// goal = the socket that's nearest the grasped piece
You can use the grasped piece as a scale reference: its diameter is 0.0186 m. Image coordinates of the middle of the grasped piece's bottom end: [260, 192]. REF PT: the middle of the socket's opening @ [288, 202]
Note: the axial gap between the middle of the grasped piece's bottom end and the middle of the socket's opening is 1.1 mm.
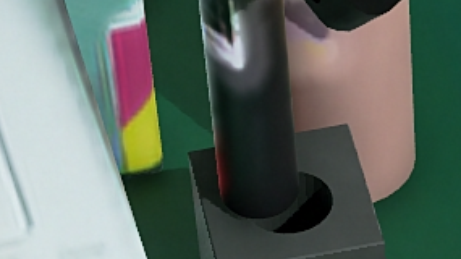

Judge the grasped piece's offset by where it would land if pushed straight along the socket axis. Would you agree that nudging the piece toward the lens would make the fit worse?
No
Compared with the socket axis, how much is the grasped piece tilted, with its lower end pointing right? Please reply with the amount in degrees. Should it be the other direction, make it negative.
0
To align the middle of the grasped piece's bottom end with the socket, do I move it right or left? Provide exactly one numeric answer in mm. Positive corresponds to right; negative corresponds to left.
+7
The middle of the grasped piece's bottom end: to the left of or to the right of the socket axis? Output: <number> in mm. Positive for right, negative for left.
-7
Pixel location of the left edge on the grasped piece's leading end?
[220, 196]
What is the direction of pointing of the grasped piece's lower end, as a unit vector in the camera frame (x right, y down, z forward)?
[0.02, 0.69, 0.72]
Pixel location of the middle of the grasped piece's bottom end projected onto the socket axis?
[288, 198]
